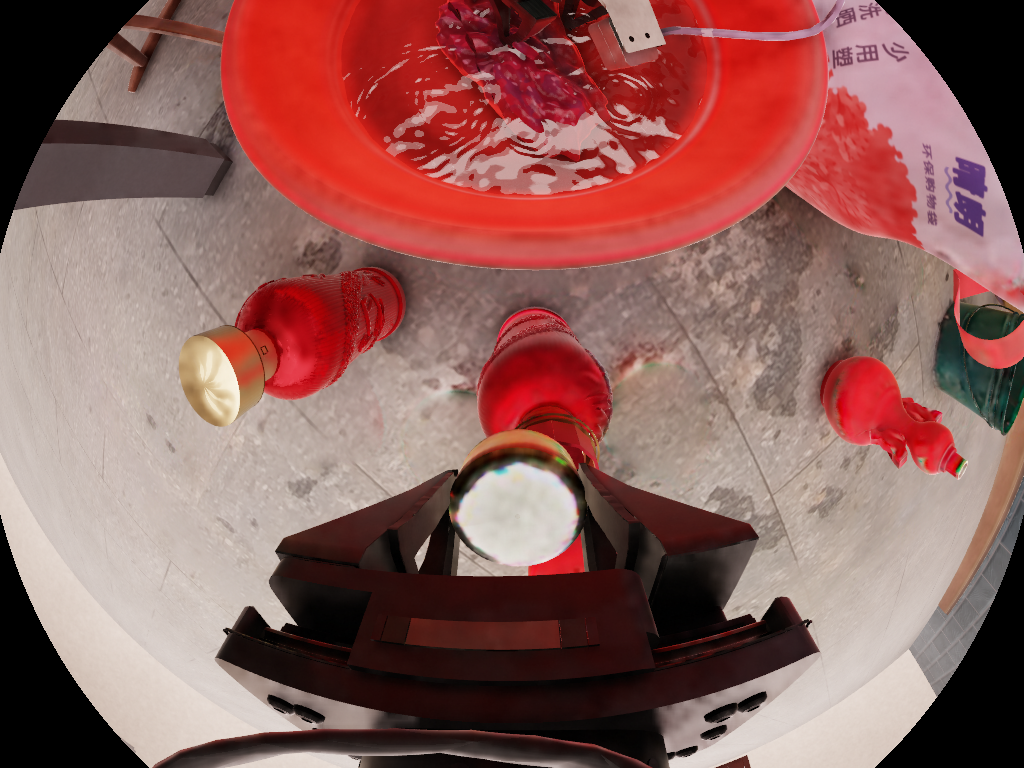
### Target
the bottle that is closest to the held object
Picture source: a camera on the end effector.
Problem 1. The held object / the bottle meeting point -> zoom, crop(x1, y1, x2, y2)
crop(390, 360, 640, 610)
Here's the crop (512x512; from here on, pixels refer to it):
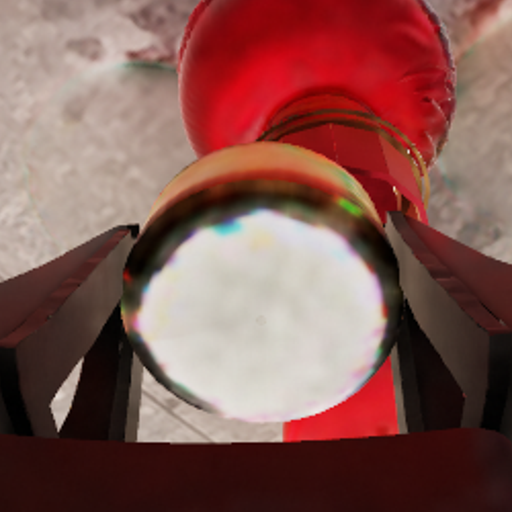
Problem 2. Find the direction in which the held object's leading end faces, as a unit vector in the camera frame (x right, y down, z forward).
[0.02, -0.17, 0.99]
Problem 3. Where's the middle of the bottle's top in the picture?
(336, 249)
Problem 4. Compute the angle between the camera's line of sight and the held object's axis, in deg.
25.4 degrees
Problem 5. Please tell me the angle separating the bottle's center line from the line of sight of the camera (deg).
37.0 degrees
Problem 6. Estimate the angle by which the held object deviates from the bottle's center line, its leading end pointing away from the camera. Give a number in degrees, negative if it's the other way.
11.7
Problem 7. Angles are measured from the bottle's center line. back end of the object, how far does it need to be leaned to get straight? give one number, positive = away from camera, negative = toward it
+11.7°
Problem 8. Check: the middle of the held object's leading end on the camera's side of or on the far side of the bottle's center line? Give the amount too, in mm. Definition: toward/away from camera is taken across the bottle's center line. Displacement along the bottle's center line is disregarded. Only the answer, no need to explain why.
Camera's side, 7.8 mm
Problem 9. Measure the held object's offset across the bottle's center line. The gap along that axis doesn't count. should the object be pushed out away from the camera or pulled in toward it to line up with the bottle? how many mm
pushed out away from the camera, 7.8 mm
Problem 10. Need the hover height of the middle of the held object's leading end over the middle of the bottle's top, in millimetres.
10.7 mm
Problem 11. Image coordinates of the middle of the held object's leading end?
(263, 255)
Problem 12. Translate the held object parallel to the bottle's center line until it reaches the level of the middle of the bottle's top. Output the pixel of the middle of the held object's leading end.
(264, 223)
